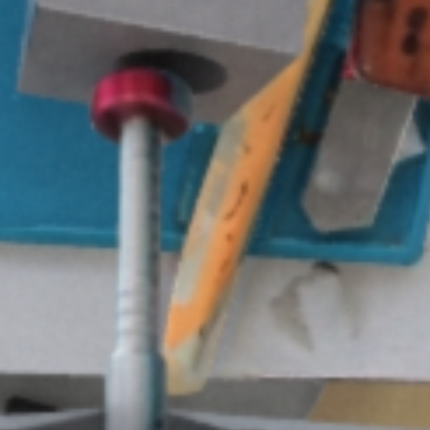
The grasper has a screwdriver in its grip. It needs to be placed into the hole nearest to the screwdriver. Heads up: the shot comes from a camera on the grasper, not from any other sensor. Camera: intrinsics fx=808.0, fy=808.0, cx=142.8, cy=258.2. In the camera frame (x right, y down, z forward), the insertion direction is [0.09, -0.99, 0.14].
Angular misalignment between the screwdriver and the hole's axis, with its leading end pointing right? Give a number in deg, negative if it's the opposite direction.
-4
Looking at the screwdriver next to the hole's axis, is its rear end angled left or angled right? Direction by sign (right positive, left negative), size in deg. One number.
4
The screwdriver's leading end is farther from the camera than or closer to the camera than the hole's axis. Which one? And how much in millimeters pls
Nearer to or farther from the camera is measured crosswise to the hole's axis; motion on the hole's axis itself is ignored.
farther, 1.7 mm
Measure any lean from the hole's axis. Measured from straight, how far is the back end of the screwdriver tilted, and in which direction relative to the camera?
12°, toward the camera
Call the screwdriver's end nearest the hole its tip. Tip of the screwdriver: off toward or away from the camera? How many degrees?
Away, 12°
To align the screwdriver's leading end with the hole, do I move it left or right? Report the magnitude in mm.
right, 5.0 mm
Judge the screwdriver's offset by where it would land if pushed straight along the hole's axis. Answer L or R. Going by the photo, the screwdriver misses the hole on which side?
L
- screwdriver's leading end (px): [142, 93]
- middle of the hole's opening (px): [169, 73]
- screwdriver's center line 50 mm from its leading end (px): [137, 341]
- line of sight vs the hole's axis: 69°
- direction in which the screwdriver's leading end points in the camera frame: [0.02, -0.94, 0.35]
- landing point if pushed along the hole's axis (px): [143, 74]
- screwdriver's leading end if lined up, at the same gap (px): [167, 92]
